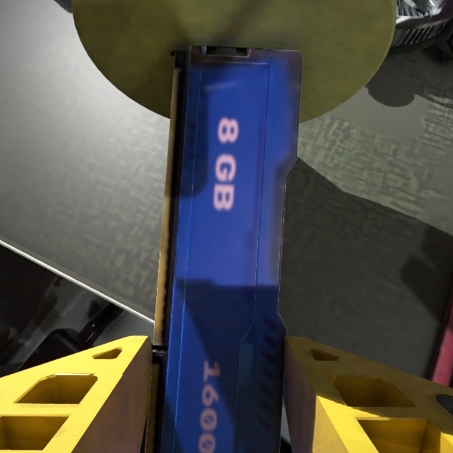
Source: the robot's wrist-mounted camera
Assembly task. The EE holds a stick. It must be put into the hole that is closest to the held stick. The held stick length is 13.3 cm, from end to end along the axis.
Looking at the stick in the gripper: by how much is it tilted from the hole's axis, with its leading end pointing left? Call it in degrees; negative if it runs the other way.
+2
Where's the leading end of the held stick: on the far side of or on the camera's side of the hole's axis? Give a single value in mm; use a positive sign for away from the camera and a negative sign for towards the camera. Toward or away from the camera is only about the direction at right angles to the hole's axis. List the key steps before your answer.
Leading end at (237, 49), hole at (228, 56)
Gap along the axis ≈ 2.5 mm
Pushed straight in, it lands at (238, 41)
Its miss has a component of 15.6 px towards the camera
Scale that way ≈ 2.66 px/mm
Offset = 15.6 / 2.66 = 5.9 mm
Answer: -5.9
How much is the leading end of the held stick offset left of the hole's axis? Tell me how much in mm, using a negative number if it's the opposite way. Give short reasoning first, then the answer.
Leading end at (237, 49), hole at (228, 56)
Gap along the axis ≈ 2.5 mm
Pushed straight in, it lands at (238, 41)
Its miss has a component of 8.1 px right
Scale that way ≈ 3.65 px/mm
Offset = 8.1 / 3.65 = 2.2 mm
Answer: -2.2
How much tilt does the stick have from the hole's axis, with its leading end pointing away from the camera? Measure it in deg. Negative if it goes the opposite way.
-18
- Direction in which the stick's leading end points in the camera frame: [0.07, -1.00, 0.05]
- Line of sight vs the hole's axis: 49°
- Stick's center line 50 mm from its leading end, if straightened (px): (221, 233)
